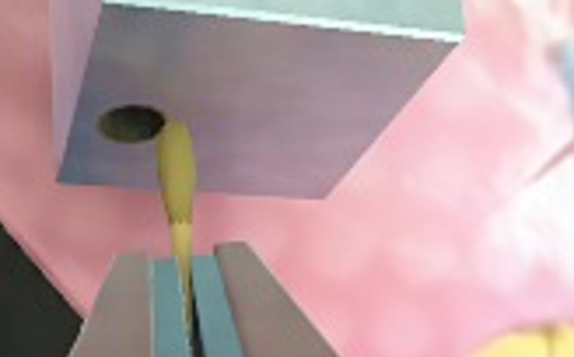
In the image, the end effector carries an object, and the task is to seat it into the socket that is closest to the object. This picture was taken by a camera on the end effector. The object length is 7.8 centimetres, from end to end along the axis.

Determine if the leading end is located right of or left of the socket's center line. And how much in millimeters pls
Right, 5 mm
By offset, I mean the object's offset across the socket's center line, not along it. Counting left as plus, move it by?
5 mm
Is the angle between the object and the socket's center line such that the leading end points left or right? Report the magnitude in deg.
Left, 1 degree
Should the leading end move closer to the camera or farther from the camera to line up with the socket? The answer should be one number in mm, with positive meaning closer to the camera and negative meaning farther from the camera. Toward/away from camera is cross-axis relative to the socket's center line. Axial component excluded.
-3
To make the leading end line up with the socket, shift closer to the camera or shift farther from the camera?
Farther
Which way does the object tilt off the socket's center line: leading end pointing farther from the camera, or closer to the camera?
Closer
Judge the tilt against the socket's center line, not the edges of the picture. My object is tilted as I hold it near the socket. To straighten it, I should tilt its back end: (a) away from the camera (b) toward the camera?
b
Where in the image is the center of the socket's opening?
(132, 124)
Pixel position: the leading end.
(172, 122)
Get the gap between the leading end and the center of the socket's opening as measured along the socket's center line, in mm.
2 mm
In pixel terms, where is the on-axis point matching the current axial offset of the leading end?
(133, 137)
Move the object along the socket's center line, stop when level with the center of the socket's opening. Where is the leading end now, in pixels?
(171, 109)
